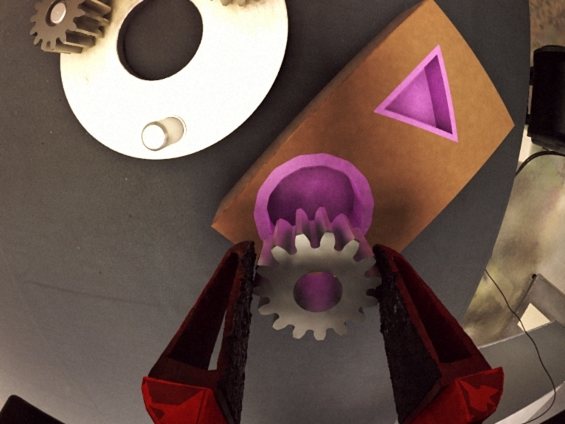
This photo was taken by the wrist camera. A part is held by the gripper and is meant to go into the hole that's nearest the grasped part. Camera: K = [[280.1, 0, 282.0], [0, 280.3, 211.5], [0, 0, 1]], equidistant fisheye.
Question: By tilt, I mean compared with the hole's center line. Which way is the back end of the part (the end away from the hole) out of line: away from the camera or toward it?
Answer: Toward it

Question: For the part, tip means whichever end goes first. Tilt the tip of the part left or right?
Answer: Left

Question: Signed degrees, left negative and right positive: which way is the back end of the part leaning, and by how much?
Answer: -3°

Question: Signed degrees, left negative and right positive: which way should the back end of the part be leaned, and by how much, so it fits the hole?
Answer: +3°

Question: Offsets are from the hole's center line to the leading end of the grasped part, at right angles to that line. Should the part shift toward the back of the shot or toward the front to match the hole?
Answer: Toward the front

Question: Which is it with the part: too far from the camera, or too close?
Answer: Too far from the camera, 7 mm.

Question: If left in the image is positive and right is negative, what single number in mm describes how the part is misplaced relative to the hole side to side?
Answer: +6 mm

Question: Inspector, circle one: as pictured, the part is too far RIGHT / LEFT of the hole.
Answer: Left

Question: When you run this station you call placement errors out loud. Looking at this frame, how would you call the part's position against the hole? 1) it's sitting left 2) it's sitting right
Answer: 1
